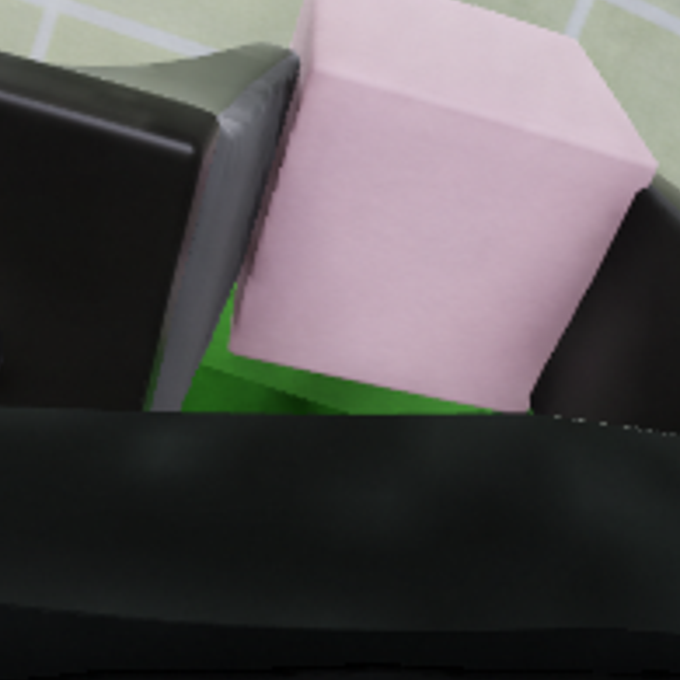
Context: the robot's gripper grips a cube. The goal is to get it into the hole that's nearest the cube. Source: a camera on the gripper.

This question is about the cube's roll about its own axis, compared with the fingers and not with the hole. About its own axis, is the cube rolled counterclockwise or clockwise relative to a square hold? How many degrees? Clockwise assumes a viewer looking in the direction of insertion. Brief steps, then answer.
Across its leading end, its midline runs from (237, 265) to (502, 326)
Square in the fingers, that would run from (239, 256) to (504, 335)
So it's rolled about 6° counterclockwise
Answer: counterclockwise, 6°

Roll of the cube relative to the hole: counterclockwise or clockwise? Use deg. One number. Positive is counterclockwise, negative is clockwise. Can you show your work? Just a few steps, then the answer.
Across its leading end, its midline runs from (237, 265) to (502, 326)
Matched to the hole, that would run from (238, 258) to (504, 333)
So it's rolled about 5° counterclockwise
Answer: 5

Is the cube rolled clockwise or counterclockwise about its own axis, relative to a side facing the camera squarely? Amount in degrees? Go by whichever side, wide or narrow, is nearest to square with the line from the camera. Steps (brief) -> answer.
Across its leading end, its midline runs from (237, 265) to (502, 326)
Square to the camera, that would run from (244, 245) to (503, 348)
So it's rolled about 15° counterclockwise
Answer: counterclockwise, 15°

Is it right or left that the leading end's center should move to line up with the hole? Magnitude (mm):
left, 3.6 mm

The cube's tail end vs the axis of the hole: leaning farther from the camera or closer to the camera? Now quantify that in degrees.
closer, 15°

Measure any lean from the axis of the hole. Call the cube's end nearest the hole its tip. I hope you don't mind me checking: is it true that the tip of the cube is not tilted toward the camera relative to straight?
Yes

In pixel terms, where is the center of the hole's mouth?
(280, 450)

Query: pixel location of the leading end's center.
(374, 297)

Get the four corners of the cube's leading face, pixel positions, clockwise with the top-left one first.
(247, 193), (483, 252), (525, 419), (225, 357)

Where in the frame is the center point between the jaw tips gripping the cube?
(416, 180)

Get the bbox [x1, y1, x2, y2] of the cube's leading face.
[225, 193, 525, 419]

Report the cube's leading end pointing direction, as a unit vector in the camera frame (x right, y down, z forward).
[-0.28, 0.79, 0.54]

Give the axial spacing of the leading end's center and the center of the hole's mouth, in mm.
27.0 mm

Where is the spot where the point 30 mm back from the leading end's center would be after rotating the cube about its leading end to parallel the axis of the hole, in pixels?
(467, 73)

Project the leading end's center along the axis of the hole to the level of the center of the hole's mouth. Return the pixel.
(300, 470)
